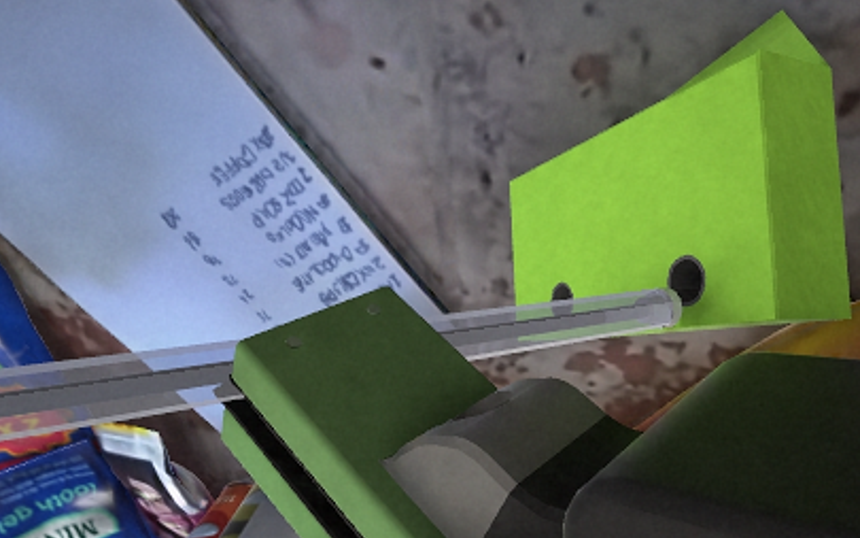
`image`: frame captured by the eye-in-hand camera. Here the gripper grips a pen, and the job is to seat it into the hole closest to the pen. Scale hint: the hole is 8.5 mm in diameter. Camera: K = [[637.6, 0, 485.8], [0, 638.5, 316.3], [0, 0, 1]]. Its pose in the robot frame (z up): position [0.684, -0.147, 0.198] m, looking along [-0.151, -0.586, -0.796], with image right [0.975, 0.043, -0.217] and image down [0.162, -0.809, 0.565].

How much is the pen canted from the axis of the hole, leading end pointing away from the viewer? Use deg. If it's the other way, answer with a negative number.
6

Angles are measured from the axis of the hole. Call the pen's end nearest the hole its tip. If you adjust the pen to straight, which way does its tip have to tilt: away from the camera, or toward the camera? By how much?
Toward the camera, 6 degrees

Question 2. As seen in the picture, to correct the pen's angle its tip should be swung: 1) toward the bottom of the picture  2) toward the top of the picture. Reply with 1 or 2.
1

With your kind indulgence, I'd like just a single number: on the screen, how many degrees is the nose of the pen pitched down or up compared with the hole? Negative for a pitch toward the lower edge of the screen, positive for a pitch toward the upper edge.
+5°

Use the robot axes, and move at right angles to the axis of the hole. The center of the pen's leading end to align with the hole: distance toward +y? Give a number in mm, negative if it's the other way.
4.1

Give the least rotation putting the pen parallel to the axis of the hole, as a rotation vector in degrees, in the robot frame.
[-2, -7, 0]

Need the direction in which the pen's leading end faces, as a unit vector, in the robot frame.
[0.71, -0.20, -0.68]

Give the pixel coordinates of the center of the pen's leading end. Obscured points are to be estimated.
[668, 306]

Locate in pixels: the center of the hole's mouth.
[685, 280]

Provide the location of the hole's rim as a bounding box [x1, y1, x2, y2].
[670, 258, 702, 302]

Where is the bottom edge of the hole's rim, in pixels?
[685, 302]

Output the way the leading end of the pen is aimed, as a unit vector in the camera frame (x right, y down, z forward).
[0.83, -0.11, 0.55]

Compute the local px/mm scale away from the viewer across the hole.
3.7

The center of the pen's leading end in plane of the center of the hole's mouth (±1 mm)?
No

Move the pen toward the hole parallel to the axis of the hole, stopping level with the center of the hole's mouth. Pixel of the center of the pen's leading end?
[687, 306]

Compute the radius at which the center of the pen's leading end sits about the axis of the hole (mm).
5.2 mm
